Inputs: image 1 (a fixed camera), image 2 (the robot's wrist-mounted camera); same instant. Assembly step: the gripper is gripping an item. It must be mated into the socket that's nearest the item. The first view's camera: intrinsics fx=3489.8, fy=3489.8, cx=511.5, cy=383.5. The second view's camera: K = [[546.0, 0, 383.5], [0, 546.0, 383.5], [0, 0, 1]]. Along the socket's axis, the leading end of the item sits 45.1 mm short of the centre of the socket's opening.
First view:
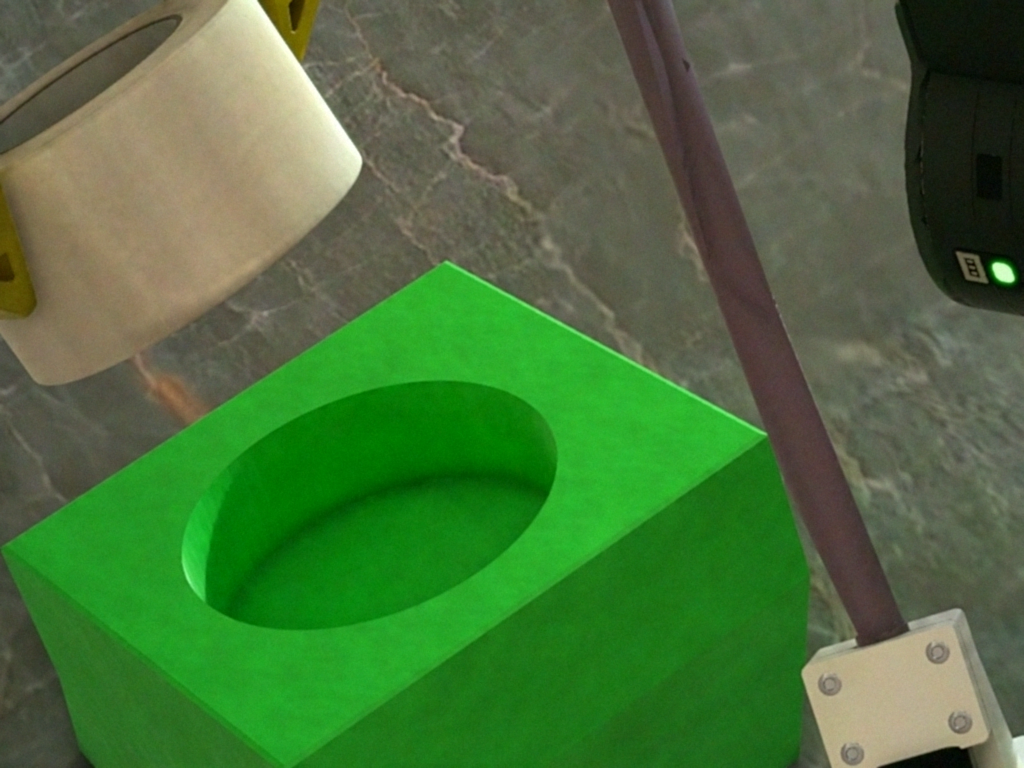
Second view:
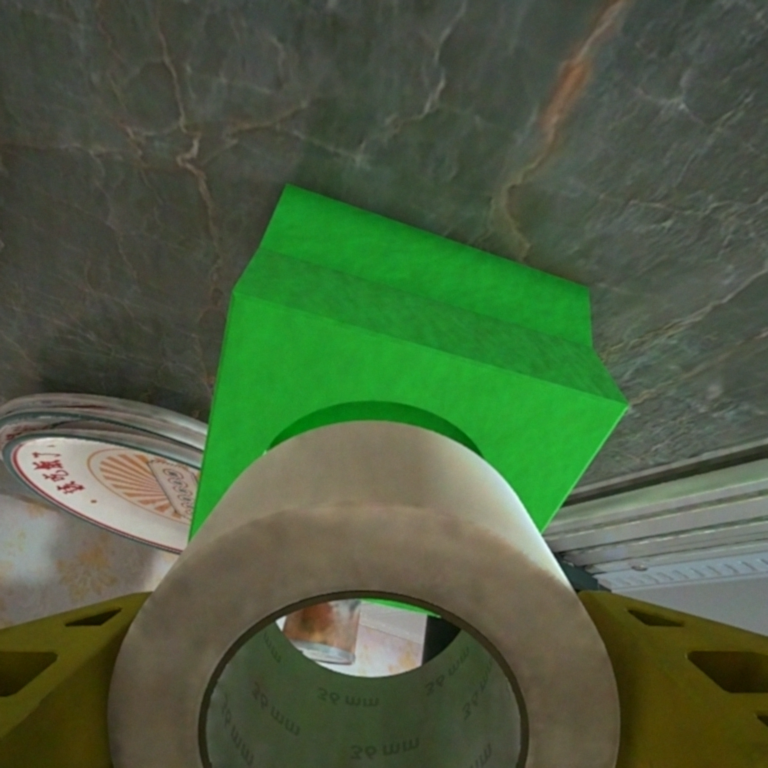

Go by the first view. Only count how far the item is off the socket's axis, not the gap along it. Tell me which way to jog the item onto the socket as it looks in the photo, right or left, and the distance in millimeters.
Right, 12 millimeters

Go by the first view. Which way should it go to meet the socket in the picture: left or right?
Right

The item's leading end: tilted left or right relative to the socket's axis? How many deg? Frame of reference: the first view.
12.9 degrees right

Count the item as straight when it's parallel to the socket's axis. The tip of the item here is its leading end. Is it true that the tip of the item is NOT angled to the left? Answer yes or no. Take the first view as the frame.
yes

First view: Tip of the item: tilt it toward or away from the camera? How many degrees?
Away, 17.2°

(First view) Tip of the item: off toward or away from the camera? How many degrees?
Toward, 17.2°

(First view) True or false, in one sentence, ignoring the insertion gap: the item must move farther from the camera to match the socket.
False, it must not move farther from the camera.

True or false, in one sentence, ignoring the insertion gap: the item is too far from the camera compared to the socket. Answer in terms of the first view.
True, it is too far from the camera.
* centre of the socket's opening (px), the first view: (368, 500)
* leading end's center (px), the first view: (197, 267)
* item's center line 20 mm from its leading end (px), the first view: (130, 170)
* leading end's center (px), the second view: (370, 584)
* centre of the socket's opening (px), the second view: (373, 497)
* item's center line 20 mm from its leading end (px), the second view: (367, 654)
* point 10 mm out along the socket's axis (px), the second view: (372, 524)
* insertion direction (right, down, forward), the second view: [0.01, -0.54, 0.84]
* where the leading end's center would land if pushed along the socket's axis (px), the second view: (376, 439)
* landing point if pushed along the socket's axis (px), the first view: (281, 476)

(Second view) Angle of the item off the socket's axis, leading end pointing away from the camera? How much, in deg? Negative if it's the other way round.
21.4

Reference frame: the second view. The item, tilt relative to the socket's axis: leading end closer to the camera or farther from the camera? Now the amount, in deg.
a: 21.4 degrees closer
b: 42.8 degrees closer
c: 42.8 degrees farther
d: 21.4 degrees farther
d
